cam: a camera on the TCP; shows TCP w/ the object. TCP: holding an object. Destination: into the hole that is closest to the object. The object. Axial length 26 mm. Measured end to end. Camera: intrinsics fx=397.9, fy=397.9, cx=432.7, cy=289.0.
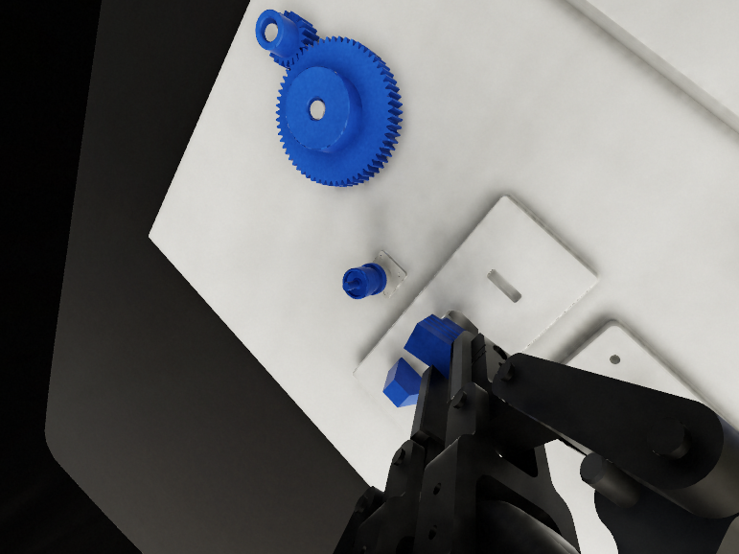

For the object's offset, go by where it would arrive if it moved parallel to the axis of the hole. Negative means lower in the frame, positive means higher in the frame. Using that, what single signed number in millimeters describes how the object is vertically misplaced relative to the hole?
-1.8 mm
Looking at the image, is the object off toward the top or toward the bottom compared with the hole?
It's off toward the bottom of the image.
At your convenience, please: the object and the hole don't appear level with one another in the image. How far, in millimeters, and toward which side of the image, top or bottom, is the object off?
Toward the bottom, 1.8 mm
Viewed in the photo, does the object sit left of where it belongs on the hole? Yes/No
Yes
